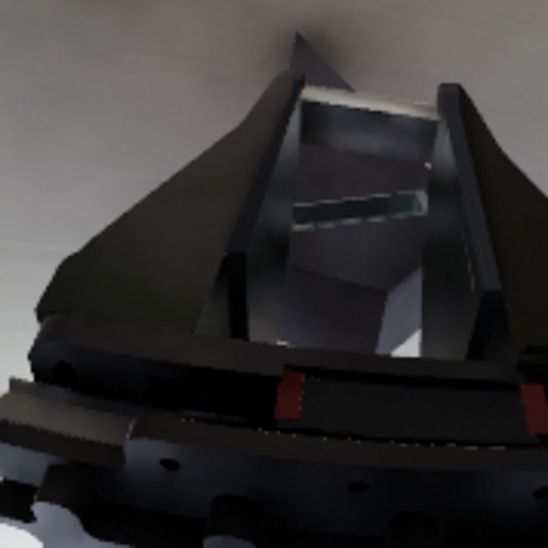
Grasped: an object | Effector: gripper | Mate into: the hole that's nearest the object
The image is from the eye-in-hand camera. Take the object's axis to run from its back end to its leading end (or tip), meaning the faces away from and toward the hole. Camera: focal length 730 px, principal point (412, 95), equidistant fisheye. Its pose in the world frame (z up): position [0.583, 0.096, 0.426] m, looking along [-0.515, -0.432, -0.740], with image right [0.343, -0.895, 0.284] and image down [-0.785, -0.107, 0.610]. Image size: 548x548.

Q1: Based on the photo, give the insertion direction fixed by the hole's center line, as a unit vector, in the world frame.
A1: [-0.98, -0.22, 0.00]
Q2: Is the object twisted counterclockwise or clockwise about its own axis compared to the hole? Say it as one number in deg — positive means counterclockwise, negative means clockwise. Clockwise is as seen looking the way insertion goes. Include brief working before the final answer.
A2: Across its leading end, its midline runs from (299, 135) to (435, 156)
Matched to the hole, that would run from (299, 150) to (431, 141)
So it's rolled about 22° clockwise
Answer: -22
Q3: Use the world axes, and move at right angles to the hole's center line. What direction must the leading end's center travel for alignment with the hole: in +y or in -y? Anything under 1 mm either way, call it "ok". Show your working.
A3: Move right ≈ -0.1 mm, along [0.20, -0.92, 0.33]
Move away from the camera ≈ -0.1 mm, along [0.07, -0.32, -0.95]
y: -0.1 × -0.92 + -0.1 × -0.32 = 0.1 mm
Answer: ok
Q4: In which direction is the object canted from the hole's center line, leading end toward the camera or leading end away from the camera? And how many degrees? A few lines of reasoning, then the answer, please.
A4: Leading end at (367, 145)
10 mm back along its center line: (372, 106)
If it were straight, that would be at (372, 110)
The difference has a component of 3.4 px away from the camera
At about 2.95 px/mm, that's 3.4 / 2.95 = 1.2 mm
Its back end leans asin(1.2 / 10) = 7° that way, so its leading end points toward the camera
Answer: toward, 7°
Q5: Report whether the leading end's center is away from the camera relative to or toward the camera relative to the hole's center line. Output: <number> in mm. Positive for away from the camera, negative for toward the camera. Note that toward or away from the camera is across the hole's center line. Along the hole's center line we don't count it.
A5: +0.1
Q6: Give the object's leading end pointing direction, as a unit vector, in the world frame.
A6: [-0.98, -0.18, 0.11]
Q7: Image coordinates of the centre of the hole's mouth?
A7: (358, 210)
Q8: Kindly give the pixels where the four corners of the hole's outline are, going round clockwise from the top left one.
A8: (290, 206), (415, 192), (424, 212), (296, 229)
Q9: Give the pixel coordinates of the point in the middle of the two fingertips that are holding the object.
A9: (369, 130)
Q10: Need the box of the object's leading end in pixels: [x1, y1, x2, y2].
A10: [296, 127, 436, 164]
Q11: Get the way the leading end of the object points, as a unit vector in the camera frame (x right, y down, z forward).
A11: [-0.14, 0.85, 0.50]
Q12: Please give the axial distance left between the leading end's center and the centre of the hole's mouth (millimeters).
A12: 20.3 mm
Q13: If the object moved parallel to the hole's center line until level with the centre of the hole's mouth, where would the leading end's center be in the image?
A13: (358, 210)
